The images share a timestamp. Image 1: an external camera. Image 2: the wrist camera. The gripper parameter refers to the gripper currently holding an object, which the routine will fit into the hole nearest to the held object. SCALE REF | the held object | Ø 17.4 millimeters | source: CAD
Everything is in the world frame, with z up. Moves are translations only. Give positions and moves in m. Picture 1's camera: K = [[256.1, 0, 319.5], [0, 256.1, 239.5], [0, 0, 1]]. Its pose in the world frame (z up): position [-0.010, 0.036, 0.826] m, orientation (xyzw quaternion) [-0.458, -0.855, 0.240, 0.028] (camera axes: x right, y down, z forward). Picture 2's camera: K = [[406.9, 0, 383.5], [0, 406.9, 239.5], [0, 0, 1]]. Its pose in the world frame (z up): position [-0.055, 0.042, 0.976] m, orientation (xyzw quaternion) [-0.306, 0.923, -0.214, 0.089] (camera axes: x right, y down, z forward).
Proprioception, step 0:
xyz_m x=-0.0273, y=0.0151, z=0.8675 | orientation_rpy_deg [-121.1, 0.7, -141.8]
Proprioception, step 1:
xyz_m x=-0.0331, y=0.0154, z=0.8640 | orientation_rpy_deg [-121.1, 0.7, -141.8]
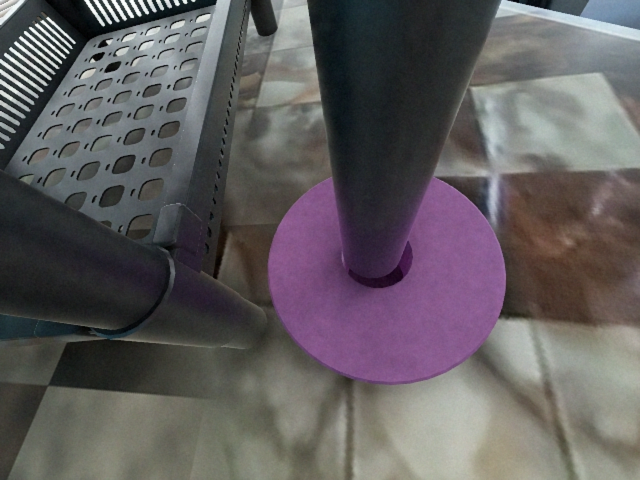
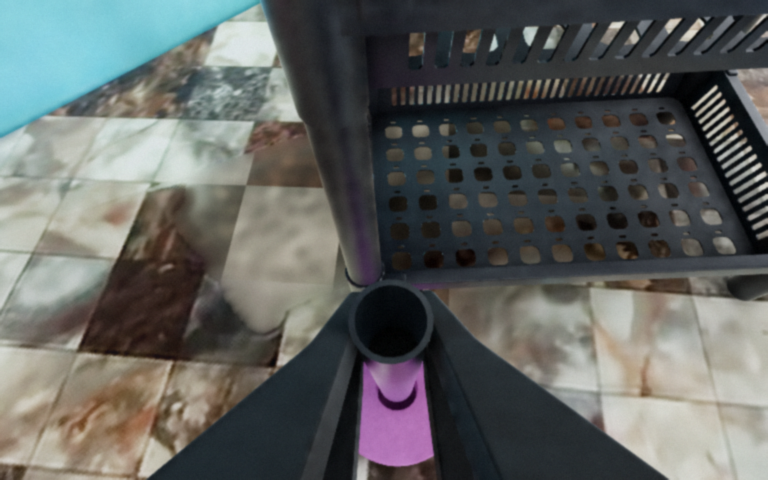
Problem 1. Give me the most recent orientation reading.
[-121.1, 0.7, -141.8]
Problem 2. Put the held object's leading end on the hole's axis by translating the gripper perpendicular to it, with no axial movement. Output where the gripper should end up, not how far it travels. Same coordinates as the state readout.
x=-0.0341, y=0.0166, z=0.8640
